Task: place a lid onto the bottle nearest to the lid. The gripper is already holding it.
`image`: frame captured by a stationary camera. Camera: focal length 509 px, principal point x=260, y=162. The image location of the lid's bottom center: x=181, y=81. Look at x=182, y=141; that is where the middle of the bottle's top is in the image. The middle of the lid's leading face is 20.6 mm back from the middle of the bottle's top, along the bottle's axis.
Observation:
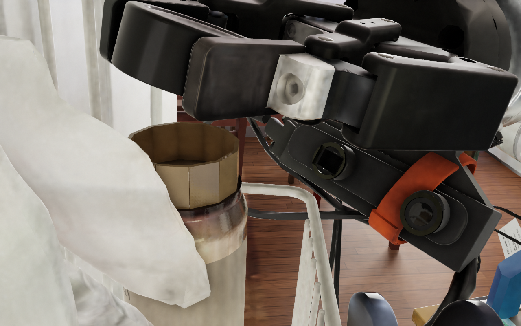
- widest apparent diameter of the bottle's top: 116 px
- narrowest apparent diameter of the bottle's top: 44 px
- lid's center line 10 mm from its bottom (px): x=190, y=51
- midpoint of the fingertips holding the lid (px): x=139, y=53
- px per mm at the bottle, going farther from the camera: 1.2
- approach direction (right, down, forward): [-0.05, 0.91, 0.42]
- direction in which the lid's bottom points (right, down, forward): [-0.32, 0.91, 0.28]
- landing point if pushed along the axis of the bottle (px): x=181, y=141
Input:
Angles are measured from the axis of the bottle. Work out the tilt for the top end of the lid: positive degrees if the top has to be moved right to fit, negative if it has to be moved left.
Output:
-17°
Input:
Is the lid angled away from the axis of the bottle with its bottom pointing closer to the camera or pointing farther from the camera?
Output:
closer
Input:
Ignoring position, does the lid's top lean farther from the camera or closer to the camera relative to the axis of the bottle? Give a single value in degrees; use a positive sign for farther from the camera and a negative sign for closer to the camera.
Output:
+5
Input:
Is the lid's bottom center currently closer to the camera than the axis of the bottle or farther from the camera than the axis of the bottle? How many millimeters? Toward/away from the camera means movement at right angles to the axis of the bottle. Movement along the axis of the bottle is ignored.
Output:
0.4 mm farther
